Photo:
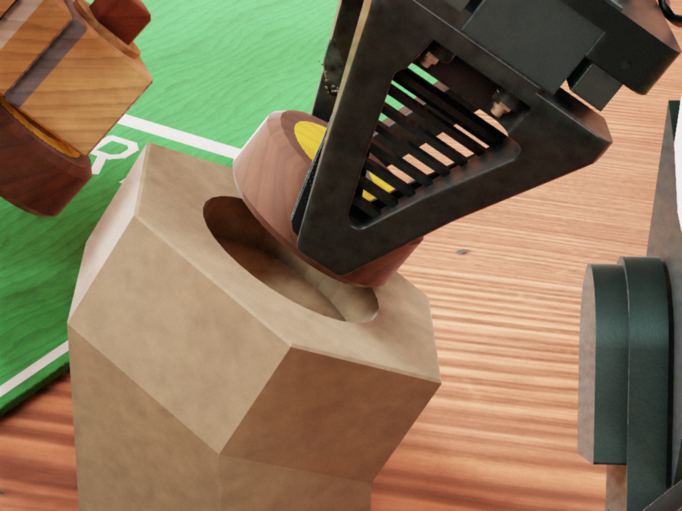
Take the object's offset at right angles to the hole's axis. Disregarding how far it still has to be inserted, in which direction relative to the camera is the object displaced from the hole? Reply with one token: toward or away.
away

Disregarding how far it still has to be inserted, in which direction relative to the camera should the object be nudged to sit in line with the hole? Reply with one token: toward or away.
toward

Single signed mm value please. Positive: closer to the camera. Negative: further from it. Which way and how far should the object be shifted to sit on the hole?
18

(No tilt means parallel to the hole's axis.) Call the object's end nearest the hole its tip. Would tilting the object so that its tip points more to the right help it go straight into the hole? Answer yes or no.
yes

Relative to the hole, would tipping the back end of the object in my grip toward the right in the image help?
No
